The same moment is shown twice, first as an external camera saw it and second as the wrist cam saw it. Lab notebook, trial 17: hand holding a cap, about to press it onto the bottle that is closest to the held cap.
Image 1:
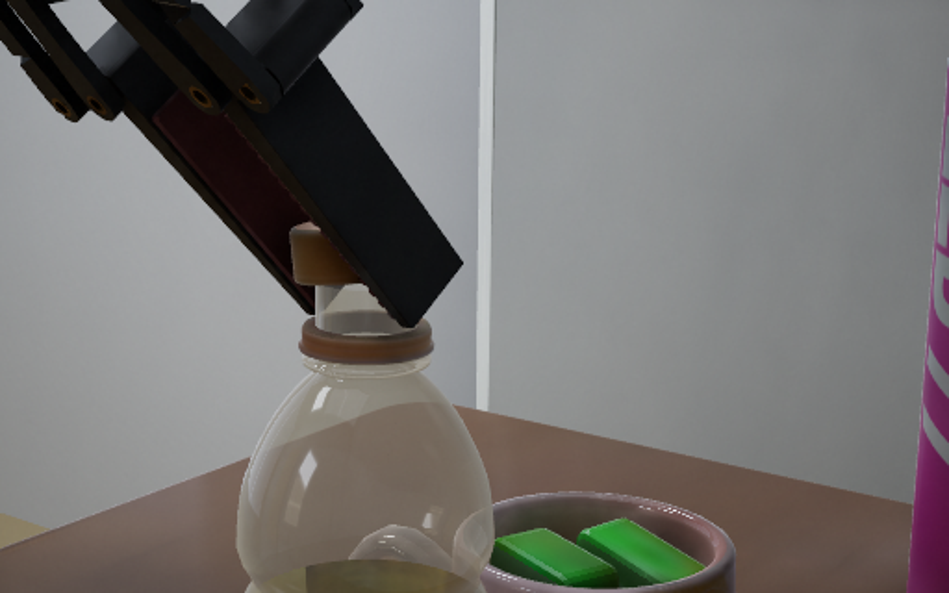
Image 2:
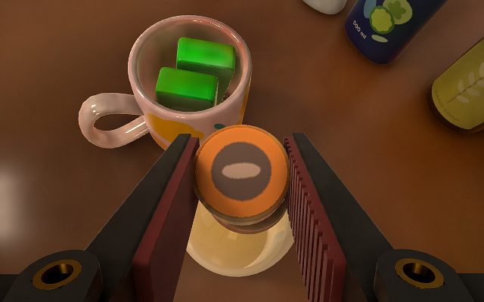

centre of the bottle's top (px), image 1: x=366, y=323
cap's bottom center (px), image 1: x=357, y=273
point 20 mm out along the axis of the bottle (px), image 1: x=367, y=246
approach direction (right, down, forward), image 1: [-0.02, 0.98, 0.21]
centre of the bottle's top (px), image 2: x=249, y=187
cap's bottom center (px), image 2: x=241, y=178
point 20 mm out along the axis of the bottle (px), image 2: x=256, y=173
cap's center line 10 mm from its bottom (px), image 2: x=241, y=173
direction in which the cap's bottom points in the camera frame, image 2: [0.01, 0.27, 0.96]
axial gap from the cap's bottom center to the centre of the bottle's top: 12 mm
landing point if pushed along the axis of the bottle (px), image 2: x=238, y=186
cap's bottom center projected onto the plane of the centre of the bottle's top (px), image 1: x=357, y=320
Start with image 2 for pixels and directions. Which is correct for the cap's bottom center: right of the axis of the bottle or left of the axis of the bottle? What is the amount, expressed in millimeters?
4 mm left
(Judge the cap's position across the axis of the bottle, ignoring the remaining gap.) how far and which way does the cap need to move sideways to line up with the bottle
4 mm right
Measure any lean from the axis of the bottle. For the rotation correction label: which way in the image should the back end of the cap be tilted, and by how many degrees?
Right, 6°
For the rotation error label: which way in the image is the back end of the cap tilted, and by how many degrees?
Left, 6°
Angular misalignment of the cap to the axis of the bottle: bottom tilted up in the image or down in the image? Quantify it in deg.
4 deg up
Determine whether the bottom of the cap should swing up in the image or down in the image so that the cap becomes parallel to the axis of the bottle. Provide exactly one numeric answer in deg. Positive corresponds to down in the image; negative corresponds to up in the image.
4
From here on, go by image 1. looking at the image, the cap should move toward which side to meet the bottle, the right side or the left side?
the right side
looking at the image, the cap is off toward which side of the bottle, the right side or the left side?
the left side
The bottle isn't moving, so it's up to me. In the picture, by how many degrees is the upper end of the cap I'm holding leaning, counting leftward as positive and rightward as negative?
7°
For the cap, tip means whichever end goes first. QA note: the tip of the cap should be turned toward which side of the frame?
Left
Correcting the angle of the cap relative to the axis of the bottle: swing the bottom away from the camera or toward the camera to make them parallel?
away
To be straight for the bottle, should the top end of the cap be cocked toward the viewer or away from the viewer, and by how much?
Toward the viewer, 3°
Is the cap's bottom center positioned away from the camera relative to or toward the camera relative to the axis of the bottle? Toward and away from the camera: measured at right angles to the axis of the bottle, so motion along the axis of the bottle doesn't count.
away
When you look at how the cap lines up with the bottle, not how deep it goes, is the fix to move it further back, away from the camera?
No
